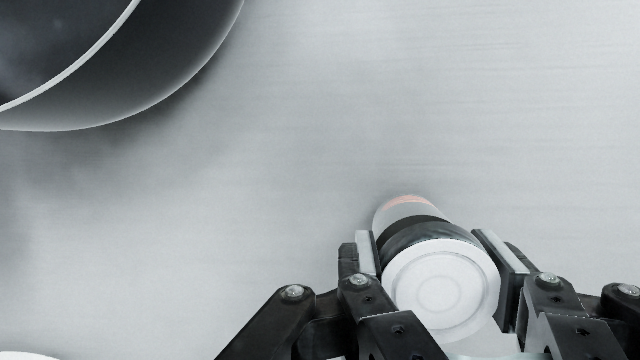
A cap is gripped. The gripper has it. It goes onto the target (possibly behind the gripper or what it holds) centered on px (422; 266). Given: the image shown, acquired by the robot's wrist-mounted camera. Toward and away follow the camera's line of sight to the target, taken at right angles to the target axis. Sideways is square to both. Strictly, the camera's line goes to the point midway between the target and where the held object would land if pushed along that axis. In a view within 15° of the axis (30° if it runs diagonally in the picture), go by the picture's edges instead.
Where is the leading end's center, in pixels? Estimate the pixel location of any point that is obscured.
(430, 272)
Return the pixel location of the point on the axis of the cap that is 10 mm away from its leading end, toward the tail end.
(436, 289)
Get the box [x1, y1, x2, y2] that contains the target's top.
[369, 214, 477, 317]
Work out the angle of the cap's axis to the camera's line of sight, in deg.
34.8 deg
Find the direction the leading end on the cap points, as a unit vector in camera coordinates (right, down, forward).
[0.02, -0.34, 0.94]
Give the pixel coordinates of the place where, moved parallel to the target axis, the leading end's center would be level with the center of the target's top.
(426, 263)
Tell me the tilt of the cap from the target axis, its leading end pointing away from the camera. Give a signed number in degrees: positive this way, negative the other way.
-17.6
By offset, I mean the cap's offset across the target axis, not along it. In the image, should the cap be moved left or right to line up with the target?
Left
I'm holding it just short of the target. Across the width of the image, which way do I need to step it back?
To the left.
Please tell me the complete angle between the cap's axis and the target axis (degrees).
17.6 deg
